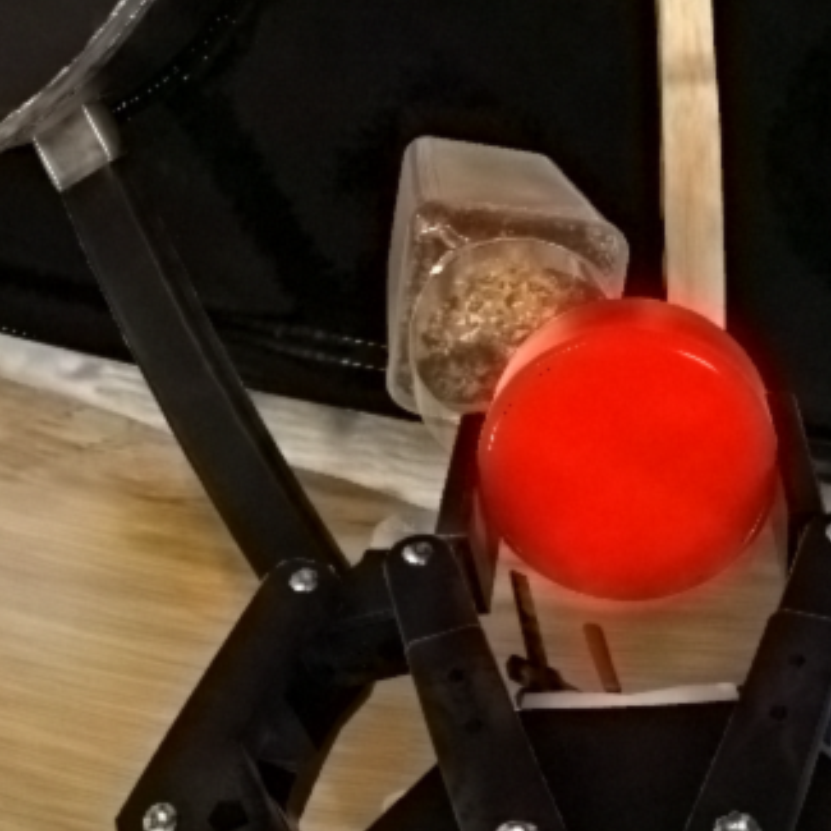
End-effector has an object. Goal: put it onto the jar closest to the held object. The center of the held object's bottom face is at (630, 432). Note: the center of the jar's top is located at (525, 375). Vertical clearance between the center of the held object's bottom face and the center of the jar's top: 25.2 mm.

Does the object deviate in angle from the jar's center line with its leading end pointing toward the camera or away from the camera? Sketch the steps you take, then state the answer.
Leading end at (630, 432)
20 mm back along its center line: (627, 473)
If it were straight, that would be at (656, 480)
The difference has a component of 15.5 px toward the camera
At about 4.52 px/mm, that's 15.5 / 4.52 = 3.4 mm
Its back end leans asin(3.4 / 20) = 10° that way, so its leading end points away from the camera
Answer: away
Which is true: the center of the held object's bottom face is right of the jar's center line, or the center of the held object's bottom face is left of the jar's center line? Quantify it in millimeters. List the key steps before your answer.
Leading end at (630, 432), jar at (525, 375)
Gap along the axis ≈ 25.2 mm
Pushed straight on, it lands at (604, 382)
Its miss has a component of 69.4 px right
Scale that way ≈ 4.43 px/mm
Offset = 69.4 / 4.43 = 15.7 mm
Answer: 15.7 mm right
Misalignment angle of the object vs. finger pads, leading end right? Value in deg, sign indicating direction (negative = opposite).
1
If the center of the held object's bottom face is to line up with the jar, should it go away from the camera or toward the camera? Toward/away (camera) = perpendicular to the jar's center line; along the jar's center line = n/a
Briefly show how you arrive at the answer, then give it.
Leading end at (630, 432), jar at (525, 375)
Gap along the axis ≈ 25.2 mm
Pushed straight on, it lands at (604, 382)
Its miss has a component of 37.3 px away from the camera
Scale that way ≈ 3.99 px/mm
Offset = 37.3 / 3.99 = 9.3 mm
Answer: toward
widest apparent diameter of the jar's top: 226 px
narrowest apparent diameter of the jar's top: 204 px
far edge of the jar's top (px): (566, 464)
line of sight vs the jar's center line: 25°
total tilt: 16°
